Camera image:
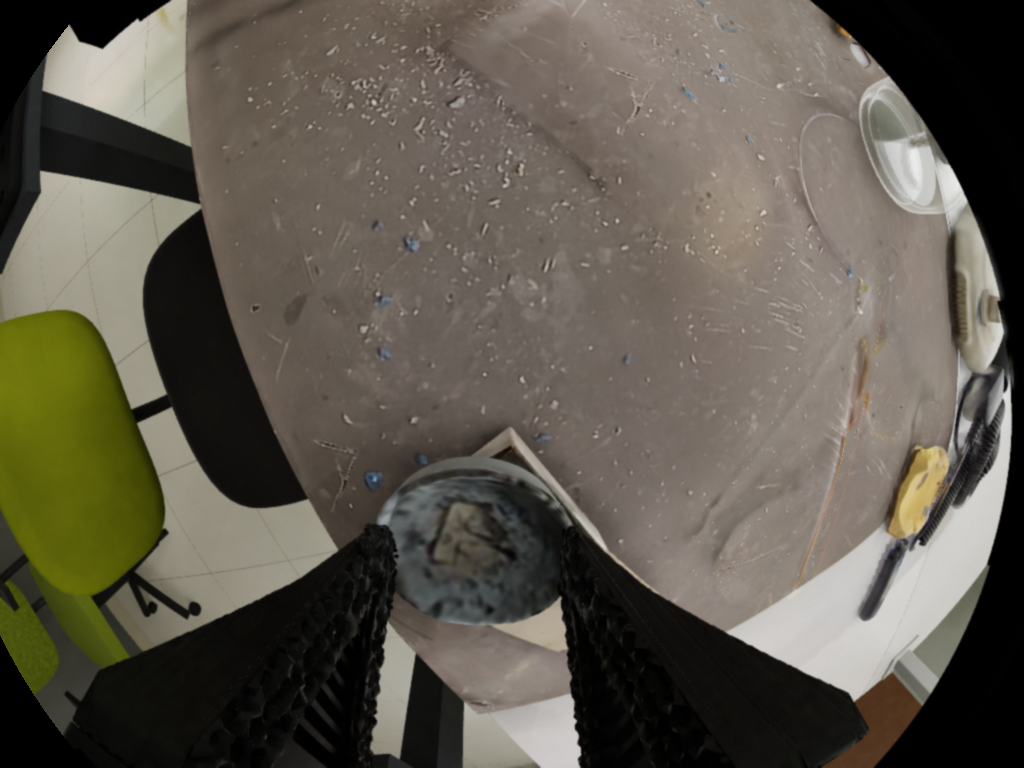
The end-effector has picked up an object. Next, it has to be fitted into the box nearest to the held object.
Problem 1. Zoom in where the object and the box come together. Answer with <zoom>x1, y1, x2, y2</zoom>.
<zoom>210, 310, 650, 750</zoom>
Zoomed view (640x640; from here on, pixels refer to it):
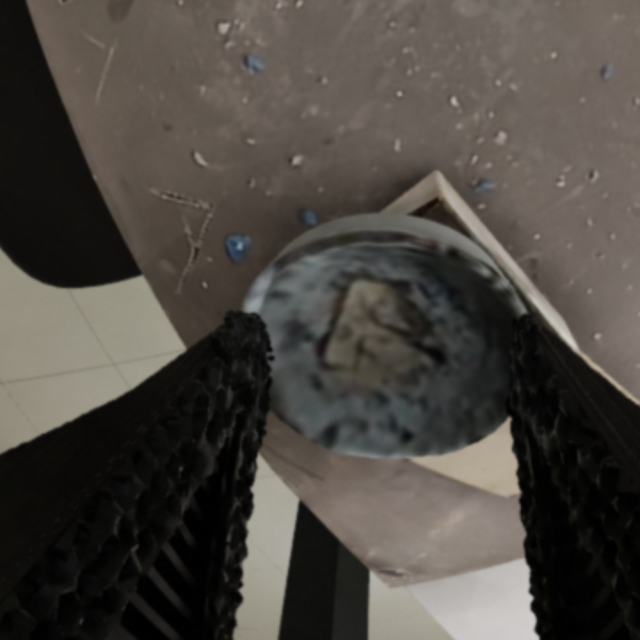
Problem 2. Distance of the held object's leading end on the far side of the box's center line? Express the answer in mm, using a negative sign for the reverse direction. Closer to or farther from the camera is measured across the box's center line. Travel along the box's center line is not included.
-14.6
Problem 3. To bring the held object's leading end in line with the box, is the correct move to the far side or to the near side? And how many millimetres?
14.6 mm to the far side
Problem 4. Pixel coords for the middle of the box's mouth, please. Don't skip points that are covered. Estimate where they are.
(423, 350)
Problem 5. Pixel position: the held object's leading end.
(386, 325)
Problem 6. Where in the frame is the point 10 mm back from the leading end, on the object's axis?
(384, 355)
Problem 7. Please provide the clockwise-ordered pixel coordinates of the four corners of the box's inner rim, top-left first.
(261, 330), (441, 202), (577, 357), (410, 457)
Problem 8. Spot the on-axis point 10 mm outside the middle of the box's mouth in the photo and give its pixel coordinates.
(425, 378)
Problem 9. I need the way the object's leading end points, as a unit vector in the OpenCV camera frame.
[-0.05, -0.20, 0.98]
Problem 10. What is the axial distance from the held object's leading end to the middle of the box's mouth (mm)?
11.2
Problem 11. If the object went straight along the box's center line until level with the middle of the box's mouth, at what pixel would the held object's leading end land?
(387, 295)
